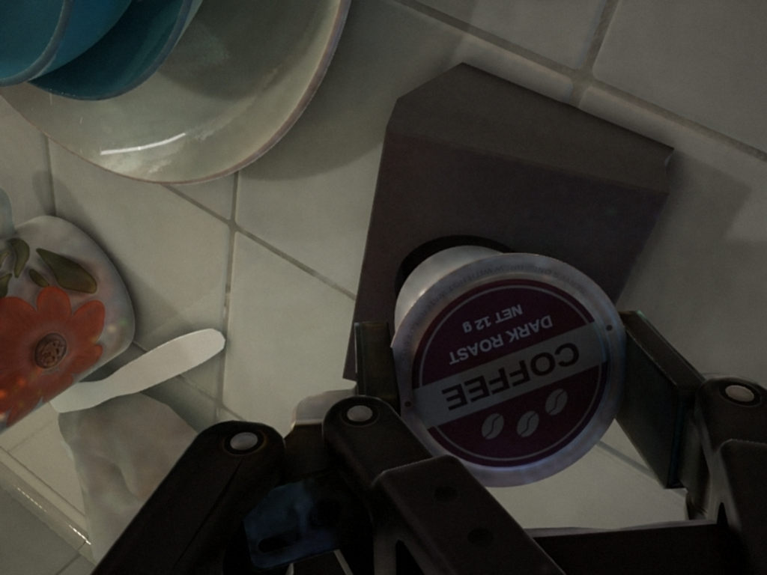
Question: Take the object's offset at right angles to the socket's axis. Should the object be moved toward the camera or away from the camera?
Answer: away from the camera

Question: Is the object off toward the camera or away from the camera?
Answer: toward the camera

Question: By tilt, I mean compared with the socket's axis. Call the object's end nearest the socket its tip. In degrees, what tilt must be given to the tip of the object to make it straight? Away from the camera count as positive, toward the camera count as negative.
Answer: -28°

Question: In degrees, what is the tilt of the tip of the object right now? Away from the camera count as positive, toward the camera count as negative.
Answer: +28°

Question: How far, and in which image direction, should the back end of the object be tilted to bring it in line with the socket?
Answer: 14° to the left

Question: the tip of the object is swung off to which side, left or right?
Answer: left
